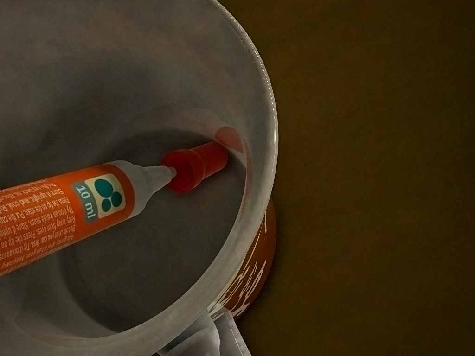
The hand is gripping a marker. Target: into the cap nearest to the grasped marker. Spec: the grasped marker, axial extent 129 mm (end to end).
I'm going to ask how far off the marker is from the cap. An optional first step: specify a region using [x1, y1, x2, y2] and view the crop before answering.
[100, 130, 200, 230]
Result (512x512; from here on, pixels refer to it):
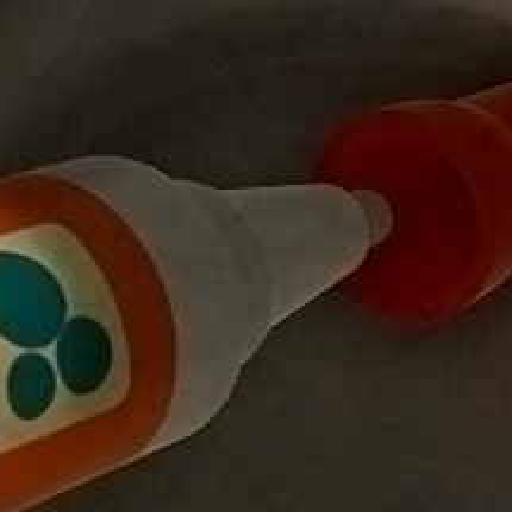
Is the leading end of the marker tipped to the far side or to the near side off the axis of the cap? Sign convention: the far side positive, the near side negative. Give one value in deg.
2
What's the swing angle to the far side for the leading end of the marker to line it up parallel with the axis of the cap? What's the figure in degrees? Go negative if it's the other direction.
-2
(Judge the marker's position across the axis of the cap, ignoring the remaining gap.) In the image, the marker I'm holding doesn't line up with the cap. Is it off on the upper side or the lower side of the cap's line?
upper
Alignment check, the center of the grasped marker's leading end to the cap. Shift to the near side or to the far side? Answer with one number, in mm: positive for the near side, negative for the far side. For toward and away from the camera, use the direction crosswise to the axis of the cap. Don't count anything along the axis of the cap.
-1.8
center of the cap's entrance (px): (399, 218)
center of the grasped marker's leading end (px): (375, 214)
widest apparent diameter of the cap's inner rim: 185 px
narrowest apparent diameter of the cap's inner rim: 147 px
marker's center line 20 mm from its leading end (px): (179, 282)
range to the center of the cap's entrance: 14.1 cm
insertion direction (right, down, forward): [0.43, -0.27, 0.86]
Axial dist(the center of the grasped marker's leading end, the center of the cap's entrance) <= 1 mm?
no
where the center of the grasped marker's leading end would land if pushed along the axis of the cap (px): (412, 197)
